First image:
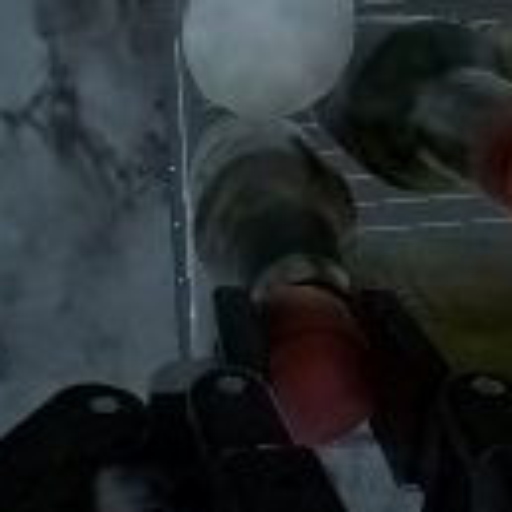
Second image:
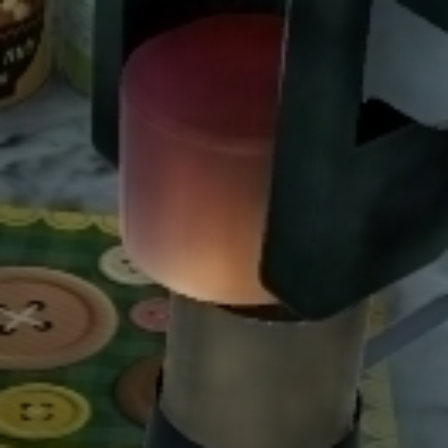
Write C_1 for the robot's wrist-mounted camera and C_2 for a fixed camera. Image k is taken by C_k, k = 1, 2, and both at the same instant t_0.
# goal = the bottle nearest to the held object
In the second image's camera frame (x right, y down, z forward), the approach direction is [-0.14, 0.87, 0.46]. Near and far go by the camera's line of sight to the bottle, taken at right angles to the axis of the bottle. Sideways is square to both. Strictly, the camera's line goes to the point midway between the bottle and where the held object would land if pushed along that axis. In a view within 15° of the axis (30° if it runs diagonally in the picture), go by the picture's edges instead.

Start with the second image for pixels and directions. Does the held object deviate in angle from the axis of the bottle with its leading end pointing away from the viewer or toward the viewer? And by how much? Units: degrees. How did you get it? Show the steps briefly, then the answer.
Leading end at (241, 228)
10 mm back along its center line: (246, 149)
If it were straight, that would be at (251, 144)
The difference has a component of 4.6 px toward the viewer
At about 4.93 px/mm, that's 4.6 / 4.93 = 0.9 mm
Its rear end leans asin(0.9 / 10) = 5° that way, so its leading end points away from the viewer
Answer: away, 5 degrees
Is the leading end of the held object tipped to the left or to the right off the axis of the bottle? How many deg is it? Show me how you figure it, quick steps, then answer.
Leading end at (241, 228)
10 mm back along its center line: (246, 149)
If it were straight, that would be at (251, 144)
The difference has a component of 4.6 px to the left
At about 9.91 px/mm, that's 4.6 / 9.91 = 0.5 mm
Its rear end leans asin(0.5 / 10) = 3° that way, so its leading end points to the right
Answer: right, 3 degrees
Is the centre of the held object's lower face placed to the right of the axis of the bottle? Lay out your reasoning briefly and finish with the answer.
Leading end at (241, 228), bottle at (276, 261)
Gap along the axis ≈ 2.8 mm
Pushed straight on, it lands at (239, 250)
Its miss has a component of 38.1 px to the left
Scale that way ≈ 9.55 px/mm
Offset = 38.1 / 9.55 = 4.0 mm
Answer: no
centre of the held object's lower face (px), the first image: (294, 342)
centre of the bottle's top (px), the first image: (311, 328)
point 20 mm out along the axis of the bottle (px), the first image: (327, 368)
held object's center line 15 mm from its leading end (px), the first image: (306, 379)
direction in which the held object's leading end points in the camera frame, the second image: [-0.09, 0.83, 0.55]
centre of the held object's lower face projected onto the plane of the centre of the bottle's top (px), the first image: (292, 337)
